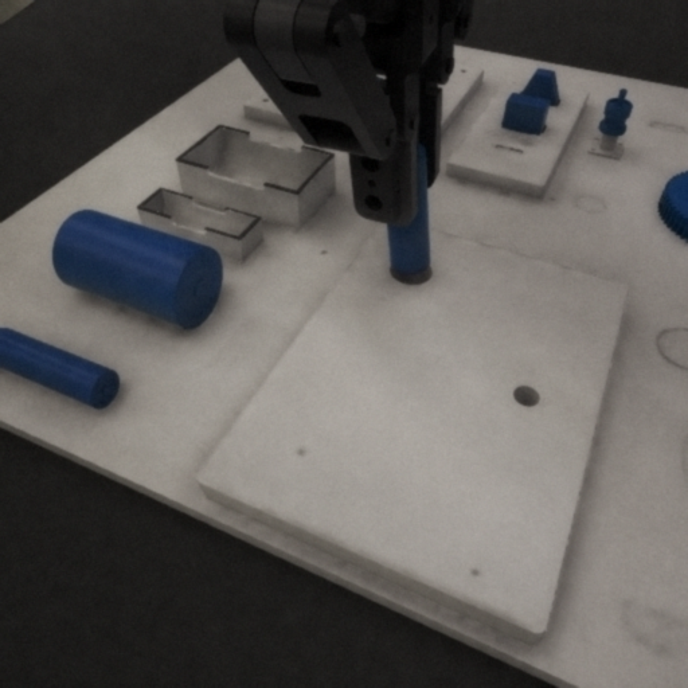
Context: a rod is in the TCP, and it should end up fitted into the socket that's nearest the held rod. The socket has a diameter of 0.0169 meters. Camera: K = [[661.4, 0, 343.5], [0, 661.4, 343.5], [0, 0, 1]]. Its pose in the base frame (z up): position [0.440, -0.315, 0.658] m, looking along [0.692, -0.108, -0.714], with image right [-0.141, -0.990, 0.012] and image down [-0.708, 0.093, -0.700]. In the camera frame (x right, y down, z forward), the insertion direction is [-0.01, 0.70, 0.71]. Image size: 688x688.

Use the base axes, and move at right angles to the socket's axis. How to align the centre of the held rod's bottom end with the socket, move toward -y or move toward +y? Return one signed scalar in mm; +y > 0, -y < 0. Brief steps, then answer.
Move to the right ≈ 0.6 mm, along [-0.28, -0.96, 0.00]
Move away from the viewer ≈ -0.3 mm, along [0.96, -0.28, 0.00]
y: 0.6 × -0.96 + -0.3 × -0.28 = -0.5 mm
Final answer: -0.5

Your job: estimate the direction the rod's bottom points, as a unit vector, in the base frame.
[0.06, -0.15, -0.99]

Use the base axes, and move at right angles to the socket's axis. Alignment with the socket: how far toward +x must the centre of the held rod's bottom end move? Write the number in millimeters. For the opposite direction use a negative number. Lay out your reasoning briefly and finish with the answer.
Move to the right ≈ 0.6 mm, along [-0.28, -0.96, 0.00]
Move away from the viewer ≈ -0.3 mm, along [0.96, -0.28, 0.00]
x: 0.6 × -0.28 + -0.3 × 0.96 = -0.5 mm
Final answer: -0.5

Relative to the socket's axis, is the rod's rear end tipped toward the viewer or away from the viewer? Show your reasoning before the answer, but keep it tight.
If it were straight, the rod would be seen about 52° from end-on
It's seen about 47° from end-on
Its rear end leans 52 - 47 = 5° toward the viewer, so its bottom points away from the viewer
Final answer: toward

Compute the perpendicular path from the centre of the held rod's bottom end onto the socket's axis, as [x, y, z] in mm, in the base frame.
[-0.5, -0.5, 0.0]
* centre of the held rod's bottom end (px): x=410, y=262
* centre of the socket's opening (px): x=411, y=270
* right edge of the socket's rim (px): x=432, y=272
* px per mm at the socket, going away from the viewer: 1.6
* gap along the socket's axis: 3.9 mm
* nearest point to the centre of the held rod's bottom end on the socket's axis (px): x=412, y=263
